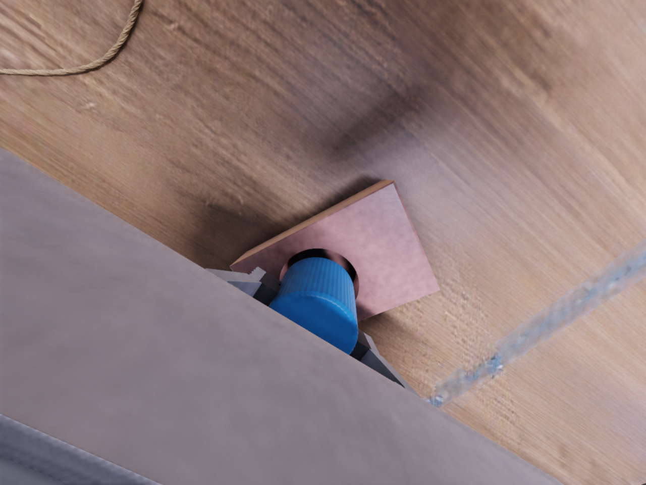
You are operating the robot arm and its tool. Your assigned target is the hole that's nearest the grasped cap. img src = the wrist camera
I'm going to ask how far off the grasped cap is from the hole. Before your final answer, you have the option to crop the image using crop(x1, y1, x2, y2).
crop(230, 210, 400, 380)
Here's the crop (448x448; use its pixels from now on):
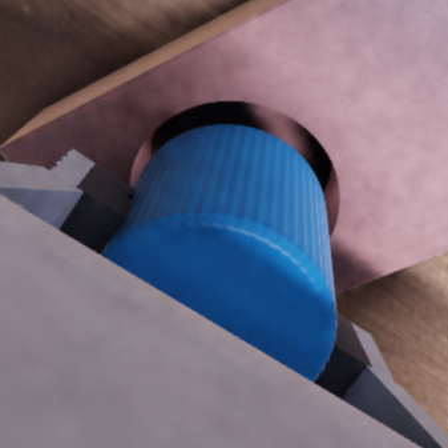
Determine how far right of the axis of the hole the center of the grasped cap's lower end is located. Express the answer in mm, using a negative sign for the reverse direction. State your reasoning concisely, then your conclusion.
Leading end at (229, 212), hole at (233, 200)
Gap along the axis ≈ 2.1 mm
Pushed straight in, it lands at (230, 207)
Its miss has a component of 2.1 px left
Scale that way ≈ 4.53 px/mm
Offset = 2.1 / 4.53 = 0.5 mm
Final answer: -0.5
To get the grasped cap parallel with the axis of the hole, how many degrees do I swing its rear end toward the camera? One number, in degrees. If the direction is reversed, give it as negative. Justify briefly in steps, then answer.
Leading end at (229, 212)
30 mm back along its center line: (210, 313)
If it were straight, that would be at (211, 312)
The difference has a component of 1.1 px away from the camera
At about 4.91 px/mm, that's 1.1 / 4.91 = 0.2 mm
Its rear end leans asin(0.2 / 30) = 0° that way
Final answer: 0
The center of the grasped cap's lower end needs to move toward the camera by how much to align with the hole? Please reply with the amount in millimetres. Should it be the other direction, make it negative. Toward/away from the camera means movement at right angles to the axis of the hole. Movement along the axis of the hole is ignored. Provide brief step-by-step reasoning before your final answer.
Leading end at (229, 212), hole at (233, 200)
Gap along the axis ≈ 2.1 mm
Pushed straight in, it lands at (230, 207)
Its miss has a component of 7.5 px away from the camera
Scale that way ≈ 3.96 px/mm
Offset = 7.5 / 3.96 = 1.9 mm
Final answer: 1.9
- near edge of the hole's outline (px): (250, 102)
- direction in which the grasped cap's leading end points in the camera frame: [0.07, -0.33, 0.94]
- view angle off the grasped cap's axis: 33°
